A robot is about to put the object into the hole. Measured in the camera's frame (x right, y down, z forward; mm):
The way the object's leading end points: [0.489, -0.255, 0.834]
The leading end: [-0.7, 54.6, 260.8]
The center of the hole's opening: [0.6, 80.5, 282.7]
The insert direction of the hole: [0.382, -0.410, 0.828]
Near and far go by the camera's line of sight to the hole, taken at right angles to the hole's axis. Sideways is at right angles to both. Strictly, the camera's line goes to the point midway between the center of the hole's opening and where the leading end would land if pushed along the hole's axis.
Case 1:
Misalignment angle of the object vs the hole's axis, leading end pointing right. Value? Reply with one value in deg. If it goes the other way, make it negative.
10
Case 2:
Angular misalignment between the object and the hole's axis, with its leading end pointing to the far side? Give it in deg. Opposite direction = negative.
5
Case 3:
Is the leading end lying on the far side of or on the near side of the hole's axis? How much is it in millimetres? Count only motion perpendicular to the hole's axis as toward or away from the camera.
near side, 30.8 mm
